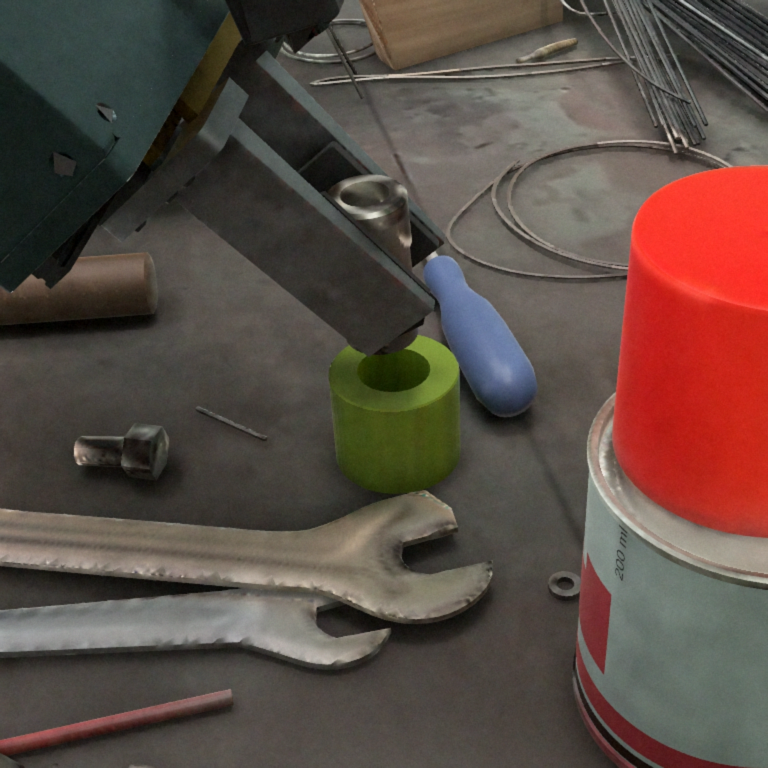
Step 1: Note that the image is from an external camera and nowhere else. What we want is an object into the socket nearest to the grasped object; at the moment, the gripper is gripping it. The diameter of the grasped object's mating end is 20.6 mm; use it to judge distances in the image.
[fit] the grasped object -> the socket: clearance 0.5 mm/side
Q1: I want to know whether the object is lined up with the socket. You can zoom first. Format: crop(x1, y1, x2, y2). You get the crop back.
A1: crop(220, 120, 560, 460)
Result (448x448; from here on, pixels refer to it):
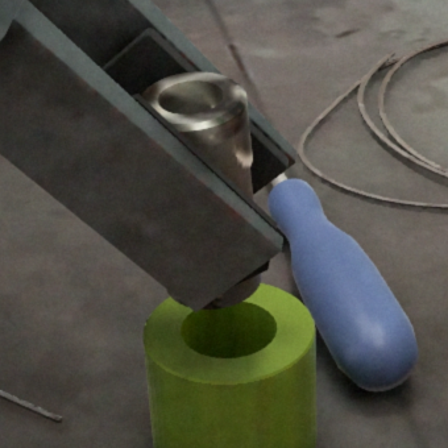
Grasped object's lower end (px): (213, 279)
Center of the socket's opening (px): (228, 328)
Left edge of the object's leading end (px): (165, 284)
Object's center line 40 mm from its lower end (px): (194, 115)
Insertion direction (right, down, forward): [0.05, 0.80, 0.60]
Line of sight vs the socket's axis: 54°
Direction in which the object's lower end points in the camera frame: [0.09, 0.77, 0.63]
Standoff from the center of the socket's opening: 19.9 mm
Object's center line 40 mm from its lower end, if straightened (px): (202, 111)
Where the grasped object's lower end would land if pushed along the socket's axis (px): (218, 354)
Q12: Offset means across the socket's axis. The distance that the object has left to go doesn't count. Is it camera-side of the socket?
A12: Yes.
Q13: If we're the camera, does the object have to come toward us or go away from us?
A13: away from us
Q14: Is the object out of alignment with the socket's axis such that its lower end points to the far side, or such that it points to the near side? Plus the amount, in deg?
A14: Far side, 2°
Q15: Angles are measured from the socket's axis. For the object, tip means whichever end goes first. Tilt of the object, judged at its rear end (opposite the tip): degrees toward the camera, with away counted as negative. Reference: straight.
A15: 2°
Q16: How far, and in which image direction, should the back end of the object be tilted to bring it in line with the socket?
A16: 3° to the right
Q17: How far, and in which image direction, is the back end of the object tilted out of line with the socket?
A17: 3° to the left
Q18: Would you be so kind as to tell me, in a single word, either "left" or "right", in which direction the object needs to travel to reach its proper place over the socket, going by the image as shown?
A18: right
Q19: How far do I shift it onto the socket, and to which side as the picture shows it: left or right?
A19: 2.7 mm to the right
